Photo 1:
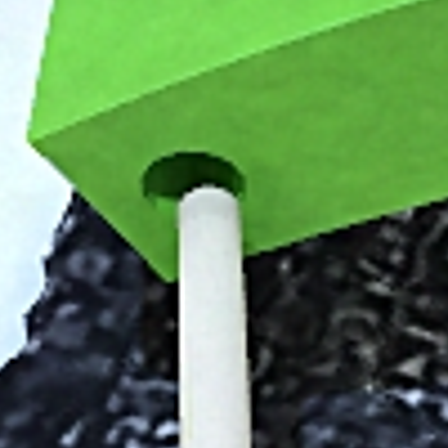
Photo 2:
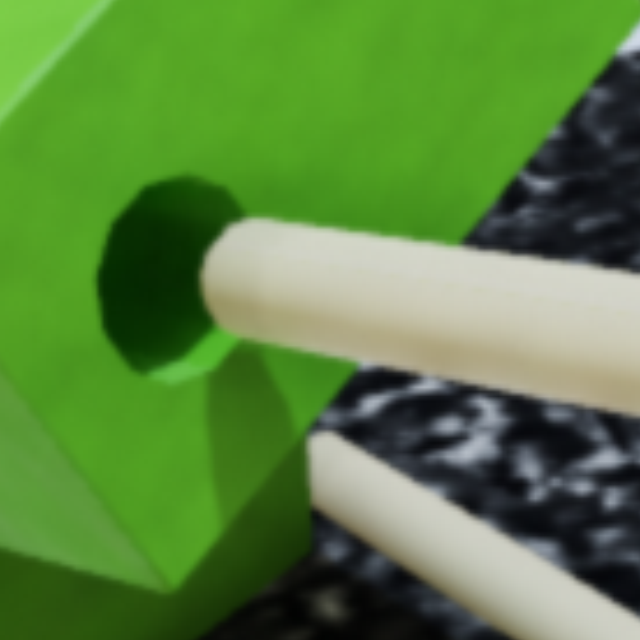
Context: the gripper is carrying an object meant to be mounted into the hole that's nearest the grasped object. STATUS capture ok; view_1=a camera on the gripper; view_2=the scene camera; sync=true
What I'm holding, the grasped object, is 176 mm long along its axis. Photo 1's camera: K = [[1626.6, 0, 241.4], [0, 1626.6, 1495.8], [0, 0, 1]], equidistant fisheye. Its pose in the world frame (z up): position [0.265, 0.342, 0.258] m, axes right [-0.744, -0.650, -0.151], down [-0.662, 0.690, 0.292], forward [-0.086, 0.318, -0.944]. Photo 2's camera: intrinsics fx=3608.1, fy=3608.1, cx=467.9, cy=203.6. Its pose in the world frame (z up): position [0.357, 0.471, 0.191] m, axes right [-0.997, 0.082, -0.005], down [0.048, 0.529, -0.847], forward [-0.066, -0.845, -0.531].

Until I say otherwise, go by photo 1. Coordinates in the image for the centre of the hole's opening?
(193, 186)

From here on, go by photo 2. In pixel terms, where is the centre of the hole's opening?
(180, 278)

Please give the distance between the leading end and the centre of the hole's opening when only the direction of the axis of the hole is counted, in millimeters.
3 mm

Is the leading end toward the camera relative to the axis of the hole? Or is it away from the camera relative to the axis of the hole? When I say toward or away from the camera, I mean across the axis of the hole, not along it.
away

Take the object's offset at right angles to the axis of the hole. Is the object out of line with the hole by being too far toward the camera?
No

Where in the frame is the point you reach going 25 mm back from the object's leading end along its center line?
(537, 327)

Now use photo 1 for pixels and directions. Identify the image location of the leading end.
(208, 200)

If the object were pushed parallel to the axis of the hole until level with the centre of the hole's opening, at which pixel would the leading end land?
(209, 186)

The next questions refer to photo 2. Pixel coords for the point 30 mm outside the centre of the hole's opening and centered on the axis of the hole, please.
(516, 336)

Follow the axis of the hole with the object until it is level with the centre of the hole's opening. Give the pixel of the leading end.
(204, 270)

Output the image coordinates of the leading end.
(231, 274)

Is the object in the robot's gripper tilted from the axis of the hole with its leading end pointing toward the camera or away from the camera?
toward

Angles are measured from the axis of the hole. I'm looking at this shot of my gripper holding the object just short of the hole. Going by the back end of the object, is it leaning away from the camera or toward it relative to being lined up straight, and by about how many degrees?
Away from the camera, 5°

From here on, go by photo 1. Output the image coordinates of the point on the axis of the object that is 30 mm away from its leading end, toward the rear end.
(213, 378)

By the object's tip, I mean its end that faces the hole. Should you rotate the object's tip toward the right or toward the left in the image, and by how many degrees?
Toward the right, 5°
